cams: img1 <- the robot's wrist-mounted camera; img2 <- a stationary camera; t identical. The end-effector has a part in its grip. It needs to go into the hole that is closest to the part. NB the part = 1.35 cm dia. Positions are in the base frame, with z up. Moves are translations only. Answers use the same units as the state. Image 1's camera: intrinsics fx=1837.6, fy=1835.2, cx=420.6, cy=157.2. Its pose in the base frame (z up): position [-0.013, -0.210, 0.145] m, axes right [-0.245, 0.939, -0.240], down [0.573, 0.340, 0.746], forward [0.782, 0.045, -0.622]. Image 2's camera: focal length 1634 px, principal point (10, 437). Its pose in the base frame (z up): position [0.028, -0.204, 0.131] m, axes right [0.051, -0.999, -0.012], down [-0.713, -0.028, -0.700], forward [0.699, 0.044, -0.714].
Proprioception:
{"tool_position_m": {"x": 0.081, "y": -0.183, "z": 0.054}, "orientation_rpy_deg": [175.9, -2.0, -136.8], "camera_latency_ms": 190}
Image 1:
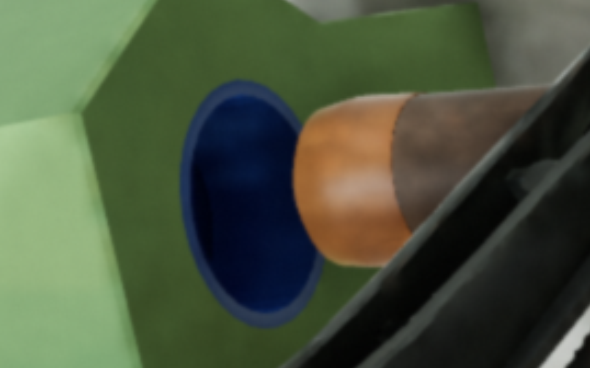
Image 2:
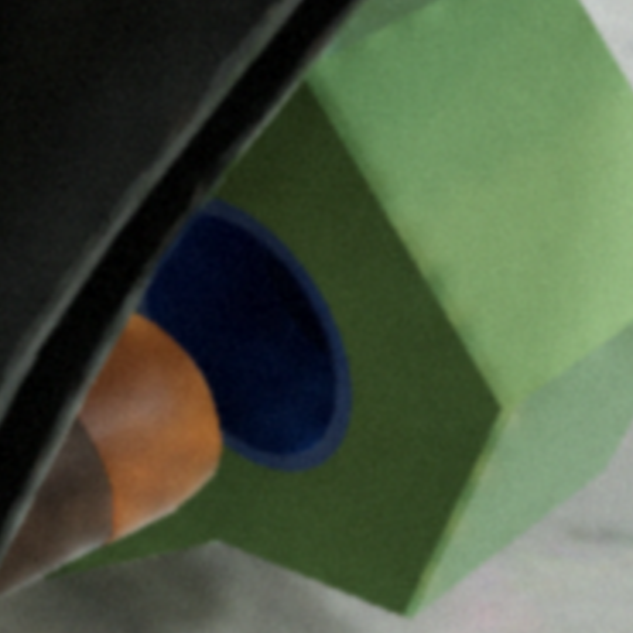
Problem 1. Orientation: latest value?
[175.9, -2.0, -136.8]

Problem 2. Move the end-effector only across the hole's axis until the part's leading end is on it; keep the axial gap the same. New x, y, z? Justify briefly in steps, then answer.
Now at {"x": 0.081, "y": -0.183, "z": 0.054}
Move by {"x": 0.001, "y": 0.001, "z": -0.001}
x: 0.081 + 0.001 = 0.082
y: -0.183 + 0.001 = -0.182
z: 0.054 - 0.001 = 0.053
Answer: {"x": 0.082, "y": -0.182, "z": 0.053}

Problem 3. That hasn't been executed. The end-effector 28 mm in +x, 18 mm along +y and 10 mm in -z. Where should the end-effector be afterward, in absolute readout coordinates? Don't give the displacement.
{"x": 0.109, "y": -0.165, "z": 0.044}
